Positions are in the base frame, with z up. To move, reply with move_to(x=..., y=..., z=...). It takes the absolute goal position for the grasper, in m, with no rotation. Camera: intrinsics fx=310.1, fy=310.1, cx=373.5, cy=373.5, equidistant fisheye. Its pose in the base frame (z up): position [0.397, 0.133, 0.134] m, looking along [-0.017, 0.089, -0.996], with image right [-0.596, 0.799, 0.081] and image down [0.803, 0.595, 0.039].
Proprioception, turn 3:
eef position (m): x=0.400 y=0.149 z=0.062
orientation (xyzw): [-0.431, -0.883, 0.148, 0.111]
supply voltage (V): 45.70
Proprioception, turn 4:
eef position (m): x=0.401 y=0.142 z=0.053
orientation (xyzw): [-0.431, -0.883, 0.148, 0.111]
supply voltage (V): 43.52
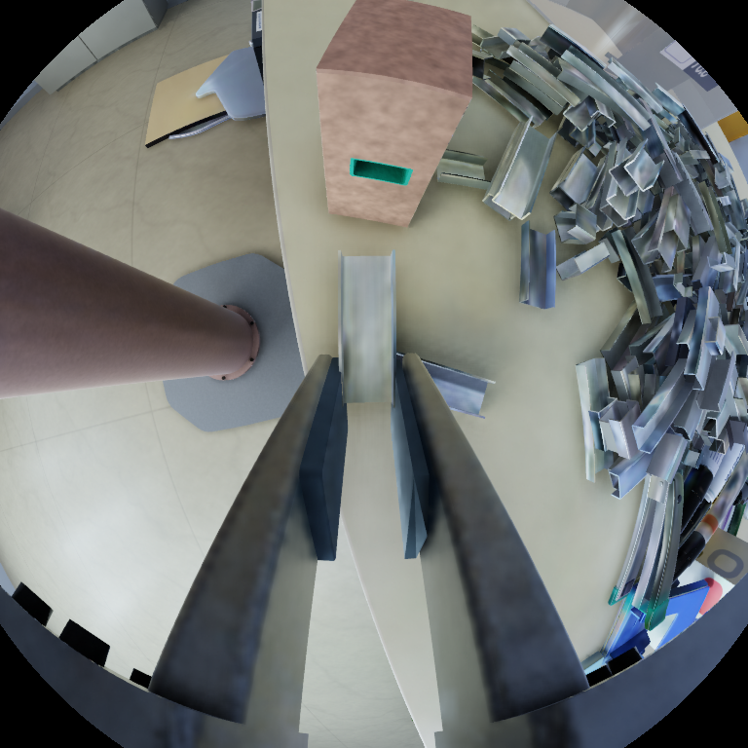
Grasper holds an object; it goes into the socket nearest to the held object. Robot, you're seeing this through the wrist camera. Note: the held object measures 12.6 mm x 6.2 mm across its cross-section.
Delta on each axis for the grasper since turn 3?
x=0.001 y=-0.007 z=-0.009
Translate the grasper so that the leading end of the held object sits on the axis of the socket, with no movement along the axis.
move_to(x=0.401, y=0.141, z=0.053)
